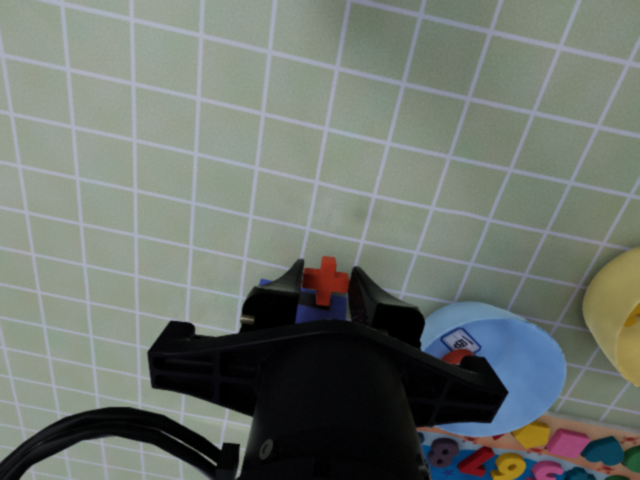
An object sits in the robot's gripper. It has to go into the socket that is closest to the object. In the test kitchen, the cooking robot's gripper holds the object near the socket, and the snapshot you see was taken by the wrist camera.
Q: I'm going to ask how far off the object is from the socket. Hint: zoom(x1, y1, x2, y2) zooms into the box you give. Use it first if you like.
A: zoom(260, 230, 380, 350)
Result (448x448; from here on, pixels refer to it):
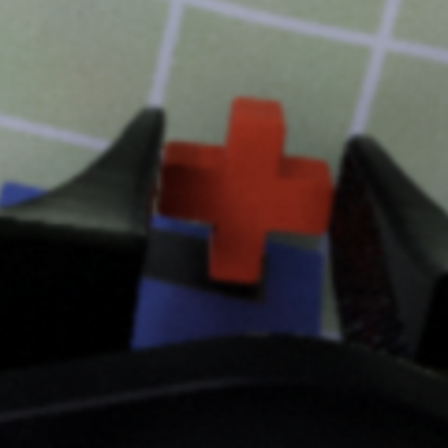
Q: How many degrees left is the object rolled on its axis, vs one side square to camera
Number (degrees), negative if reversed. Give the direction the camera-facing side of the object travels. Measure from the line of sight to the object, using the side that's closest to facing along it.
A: -6
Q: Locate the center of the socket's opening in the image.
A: [180, 258]
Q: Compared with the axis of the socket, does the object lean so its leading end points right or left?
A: right
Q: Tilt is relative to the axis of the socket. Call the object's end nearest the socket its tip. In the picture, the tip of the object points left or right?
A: right
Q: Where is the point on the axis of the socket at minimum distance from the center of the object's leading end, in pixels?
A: [187, 231]
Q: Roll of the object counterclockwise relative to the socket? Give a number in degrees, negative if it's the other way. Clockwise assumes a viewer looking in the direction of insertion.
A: 3
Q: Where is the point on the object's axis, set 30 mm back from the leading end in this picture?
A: [256, 124]
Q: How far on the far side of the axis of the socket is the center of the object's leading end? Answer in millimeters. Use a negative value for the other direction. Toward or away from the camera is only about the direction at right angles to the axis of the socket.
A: -5.9
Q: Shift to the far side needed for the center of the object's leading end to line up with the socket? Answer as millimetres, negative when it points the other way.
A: 5.9
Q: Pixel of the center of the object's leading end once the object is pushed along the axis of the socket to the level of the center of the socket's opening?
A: [223, 295]
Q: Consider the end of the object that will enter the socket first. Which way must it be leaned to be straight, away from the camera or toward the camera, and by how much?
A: Away from the camera, 19°
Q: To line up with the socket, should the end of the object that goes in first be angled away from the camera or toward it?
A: away
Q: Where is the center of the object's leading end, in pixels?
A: [232, 267]
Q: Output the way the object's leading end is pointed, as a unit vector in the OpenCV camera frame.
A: [-0.15, 0.95, 0.28]
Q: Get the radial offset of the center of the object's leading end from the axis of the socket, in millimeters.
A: 11.9 mm
